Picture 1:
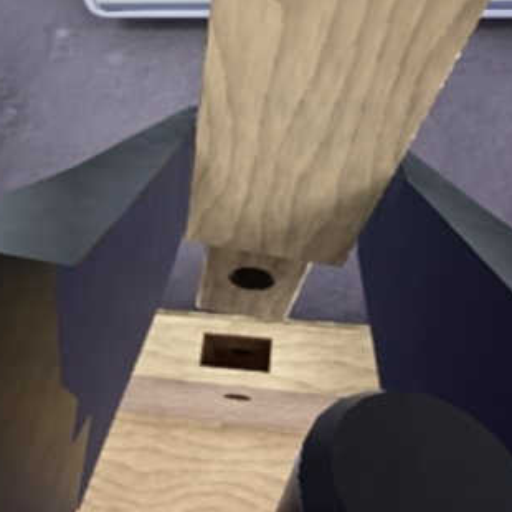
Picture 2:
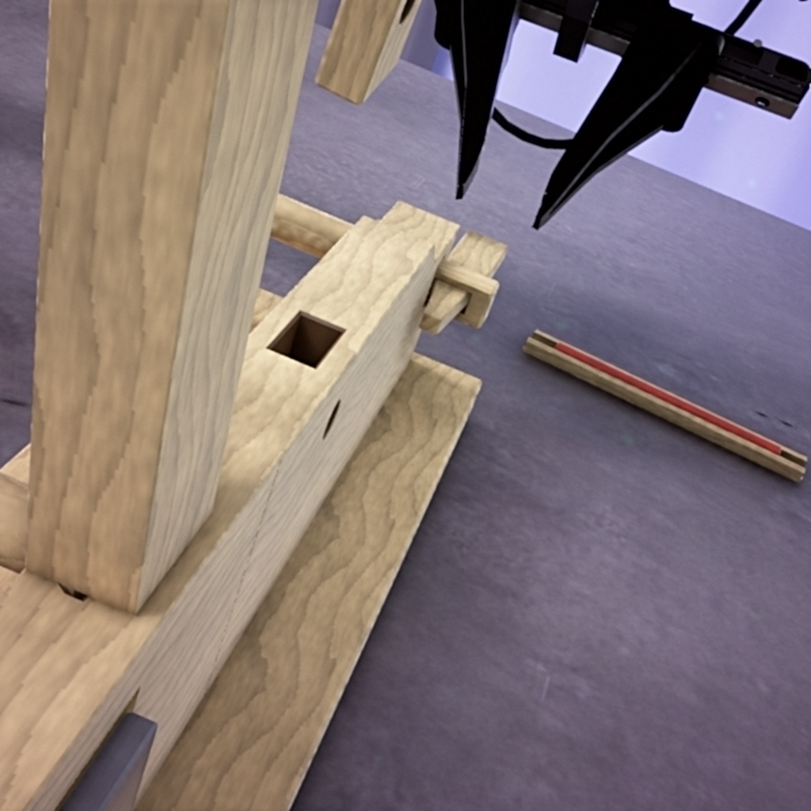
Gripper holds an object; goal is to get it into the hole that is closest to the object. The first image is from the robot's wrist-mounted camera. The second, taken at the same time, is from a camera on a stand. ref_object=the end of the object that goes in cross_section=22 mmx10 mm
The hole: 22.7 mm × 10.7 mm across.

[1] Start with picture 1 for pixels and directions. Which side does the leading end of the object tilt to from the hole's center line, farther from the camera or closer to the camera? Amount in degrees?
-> Closer, 0.5 degrees
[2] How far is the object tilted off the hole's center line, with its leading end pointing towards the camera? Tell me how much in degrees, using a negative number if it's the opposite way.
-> +0.5
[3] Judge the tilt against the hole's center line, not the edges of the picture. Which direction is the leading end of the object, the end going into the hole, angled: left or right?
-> left
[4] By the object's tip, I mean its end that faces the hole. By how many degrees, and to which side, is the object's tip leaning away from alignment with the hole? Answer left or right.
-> 13.6 degrees, left
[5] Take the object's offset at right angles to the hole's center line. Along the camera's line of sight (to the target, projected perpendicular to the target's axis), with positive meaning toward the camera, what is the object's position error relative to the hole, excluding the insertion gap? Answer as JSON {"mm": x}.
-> {"mm": 7.9}
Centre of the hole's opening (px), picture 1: [235, 351]
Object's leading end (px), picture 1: [242, 298]
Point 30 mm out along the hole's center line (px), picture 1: [225, 320]
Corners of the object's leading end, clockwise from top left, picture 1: [200, 273], [287, 287], [285, 324], [194, 309]
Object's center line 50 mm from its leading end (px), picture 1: [280, 171]
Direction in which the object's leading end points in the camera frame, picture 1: [-0.10, 0.61, 0.79]
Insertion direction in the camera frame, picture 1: [0.13, 0.55, 0.82]
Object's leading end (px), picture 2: [355, 75]
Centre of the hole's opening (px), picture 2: [308, 338]
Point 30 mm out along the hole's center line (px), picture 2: [346, 217]
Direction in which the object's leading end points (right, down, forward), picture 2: [-0.34, 0.68, 0.66]
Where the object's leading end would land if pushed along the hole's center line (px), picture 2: [274, 342]
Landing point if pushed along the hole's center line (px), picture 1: [258, 369]
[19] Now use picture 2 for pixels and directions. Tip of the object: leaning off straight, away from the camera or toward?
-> Away
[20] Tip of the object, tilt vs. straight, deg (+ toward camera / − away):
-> -13.3°
